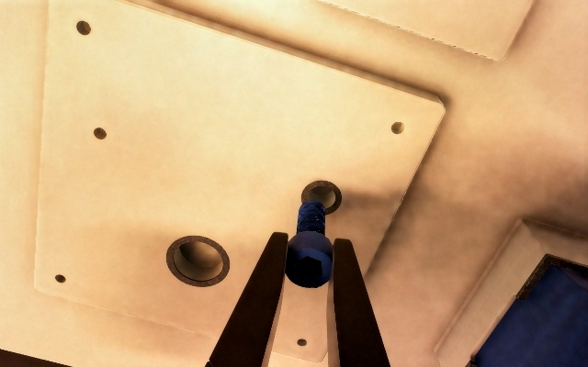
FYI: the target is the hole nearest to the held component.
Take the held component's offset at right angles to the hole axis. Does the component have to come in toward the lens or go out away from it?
in
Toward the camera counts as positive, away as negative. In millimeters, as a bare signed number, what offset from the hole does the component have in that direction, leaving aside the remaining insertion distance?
-1.8
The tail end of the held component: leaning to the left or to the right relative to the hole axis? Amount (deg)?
1° left
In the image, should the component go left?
No
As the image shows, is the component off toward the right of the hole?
No
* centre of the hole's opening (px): [321, 198]
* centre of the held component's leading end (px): [311, 211]
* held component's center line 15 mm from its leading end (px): [310, 240]
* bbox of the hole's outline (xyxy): [307, 186, 335, 210]
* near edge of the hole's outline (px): [321, 185]
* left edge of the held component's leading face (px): [298, 211]
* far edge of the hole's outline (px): [321, 210]
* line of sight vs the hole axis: 30°
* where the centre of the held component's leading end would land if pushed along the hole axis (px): [312, 203]
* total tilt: 1°
